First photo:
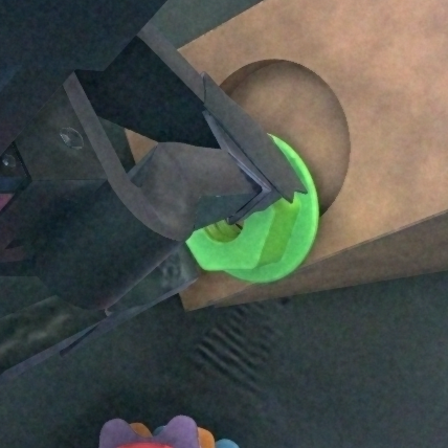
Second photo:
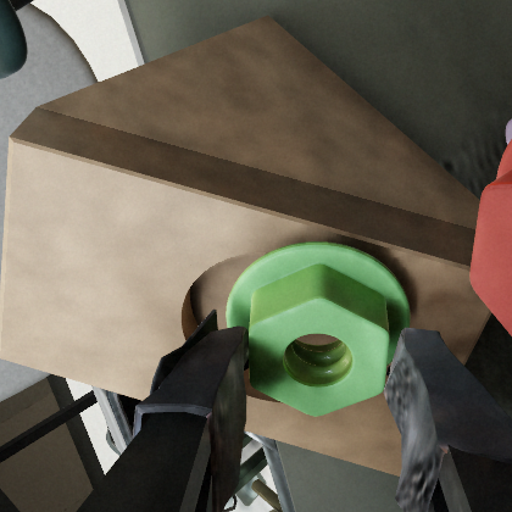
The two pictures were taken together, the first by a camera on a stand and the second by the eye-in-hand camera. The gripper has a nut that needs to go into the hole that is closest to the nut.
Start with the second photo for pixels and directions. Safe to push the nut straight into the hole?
No. Tilt the nut's tail end 6 degrees left and 3 degrees farther from the camera, pivoting on its leading end. Move the nut 7.3 mm left and 11.0 mm farther from the camera. Then push it straight in.
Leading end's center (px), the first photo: [254, 206]
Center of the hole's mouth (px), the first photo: [270, 147]
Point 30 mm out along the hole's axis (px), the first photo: [196, 148]
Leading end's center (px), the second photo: [317, 315]
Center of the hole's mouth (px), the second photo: [276, 332]
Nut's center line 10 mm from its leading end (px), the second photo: [317, 349]
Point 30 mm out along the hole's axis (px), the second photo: [251, 447]
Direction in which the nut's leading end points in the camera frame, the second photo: [0.08, -0.49, 0.87]
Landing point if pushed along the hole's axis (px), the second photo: [319, 298]
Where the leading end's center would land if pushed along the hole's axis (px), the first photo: [265, 204]
